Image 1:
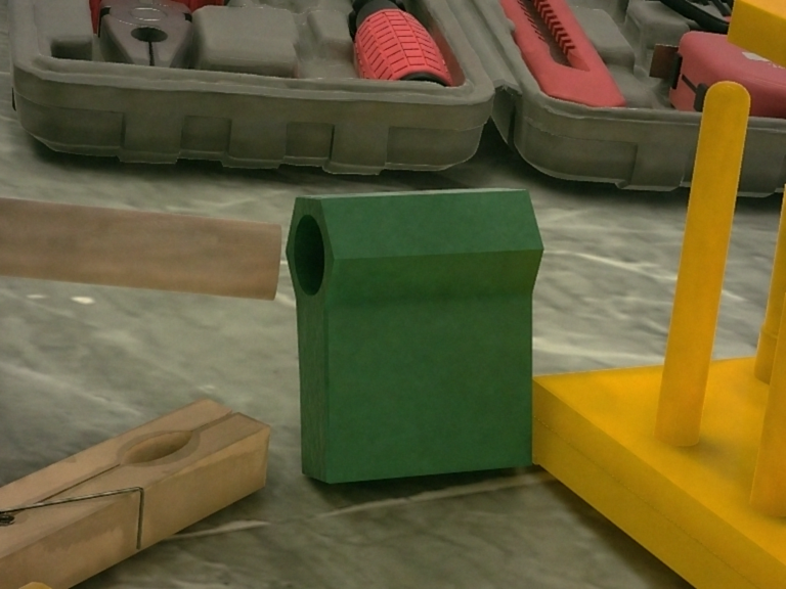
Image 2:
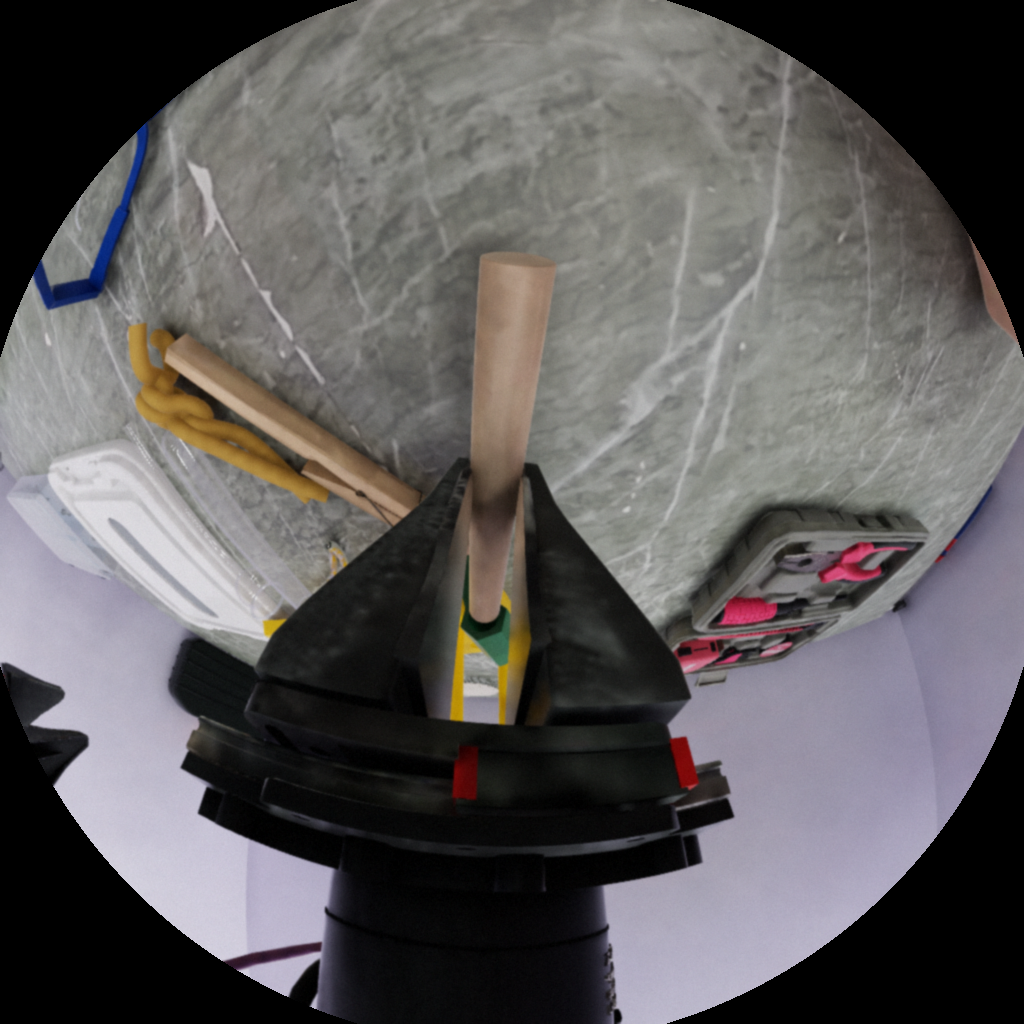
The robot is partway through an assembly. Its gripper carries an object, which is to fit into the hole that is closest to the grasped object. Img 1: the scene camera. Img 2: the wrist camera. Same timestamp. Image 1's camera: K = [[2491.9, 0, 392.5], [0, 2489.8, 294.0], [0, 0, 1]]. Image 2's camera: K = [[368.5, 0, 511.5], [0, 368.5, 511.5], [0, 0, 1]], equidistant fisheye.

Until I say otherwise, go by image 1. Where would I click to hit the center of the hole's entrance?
(309, 255)

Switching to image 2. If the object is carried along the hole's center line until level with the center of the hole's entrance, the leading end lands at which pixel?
(487, 613)

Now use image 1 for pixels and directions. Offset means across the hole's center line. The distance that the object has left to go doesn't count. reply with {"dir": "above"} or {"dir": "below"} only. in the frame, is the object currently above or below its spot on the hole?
{"dir": "below"}

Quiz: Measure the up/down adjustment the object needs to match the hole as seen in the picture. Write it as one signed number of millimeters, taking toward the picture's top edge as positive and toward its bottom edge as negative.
+1.0 mm

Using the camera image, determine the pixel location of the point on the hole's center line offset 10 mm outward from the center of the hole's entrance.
(259, 257)

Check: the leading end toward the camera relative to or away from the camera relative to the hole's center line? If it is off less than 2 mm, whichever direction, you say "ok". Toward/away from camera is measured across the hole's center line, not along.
Away

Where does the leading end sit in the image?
(277, 262)

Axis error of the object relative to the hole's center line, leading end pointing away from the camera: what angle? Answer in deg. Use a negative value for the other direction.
-17

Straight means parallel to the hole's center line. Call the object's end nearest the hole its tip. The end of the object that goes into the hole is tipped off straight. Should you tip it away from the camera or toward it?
away

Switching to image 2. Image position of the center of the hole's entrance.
(483, 617)

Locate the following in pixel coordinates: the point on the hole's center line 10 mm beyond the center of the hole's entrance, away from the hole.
(477, 609)

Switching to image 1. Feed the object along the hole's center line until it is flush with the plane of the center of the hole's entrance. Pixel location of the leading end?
(304, 261)

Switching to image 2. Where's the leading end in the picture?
(484, 609)

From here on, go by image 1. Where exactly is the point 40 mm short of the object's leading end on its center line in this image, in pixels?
(64, 242)

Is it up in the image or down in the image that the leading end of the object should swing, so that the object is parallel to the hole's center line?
Up

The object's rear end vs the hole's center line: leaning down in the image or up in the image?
Up

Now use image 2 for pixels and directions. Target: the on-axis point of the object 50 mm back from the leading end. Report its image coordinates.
(489, 552)

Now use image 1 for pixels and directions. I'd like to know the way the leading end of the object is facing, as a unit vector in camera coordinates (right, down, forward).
[0.99, 0.09, 0.12]

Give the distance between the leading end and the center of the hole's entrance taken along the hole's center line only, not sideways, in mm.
5.4 mm

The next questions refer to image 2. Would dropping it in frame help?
Yes
